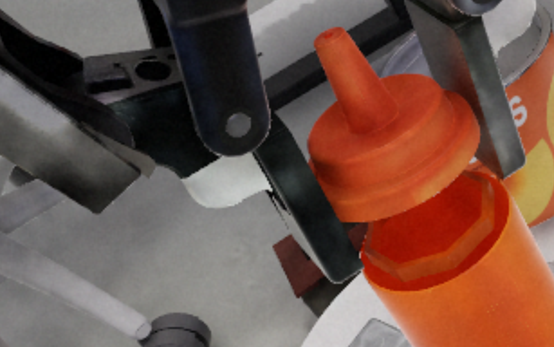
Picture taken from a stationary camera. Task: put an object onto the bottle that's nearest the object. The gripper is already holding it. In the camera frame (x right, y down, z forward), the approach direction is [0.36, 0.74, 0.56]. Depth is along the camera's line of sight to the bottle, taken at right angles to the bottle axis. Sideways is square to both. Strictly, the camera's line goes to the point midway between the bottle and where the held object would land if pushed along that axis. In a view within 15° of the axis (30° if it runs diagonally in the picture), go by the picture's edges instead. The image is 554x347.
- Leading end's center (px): (397, 163)
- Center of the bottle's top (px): (426, 215)
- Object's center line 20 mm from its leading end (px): (355, 79)
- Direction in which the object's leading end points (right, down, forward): [0.34, 0.80, 0.50]
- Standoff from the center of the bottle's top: 17.1 mm
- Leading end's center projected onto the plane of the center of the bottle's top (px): (432, 223)

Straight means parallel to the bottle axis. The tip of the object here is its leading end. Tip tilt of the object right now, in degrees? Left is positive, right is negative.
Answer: +3°

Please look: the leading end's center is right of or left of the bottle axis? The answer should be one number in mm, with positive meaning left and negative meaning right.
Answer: -0.2

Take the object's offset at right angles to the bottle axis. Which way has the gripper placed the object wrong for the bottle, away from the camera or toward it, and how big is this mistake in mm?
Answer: Toward the camera, 3.3 mm.

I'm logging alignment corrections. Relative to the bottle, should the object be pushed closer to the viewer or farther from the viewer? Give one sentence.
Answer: It should be pushed farther from the viewer.

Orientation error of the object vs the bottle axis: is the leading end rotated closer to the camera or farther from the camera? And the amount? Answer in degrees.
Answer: 4 deg closer

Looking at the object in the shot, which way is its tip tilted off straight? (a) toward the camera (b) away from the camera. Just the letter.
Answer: a
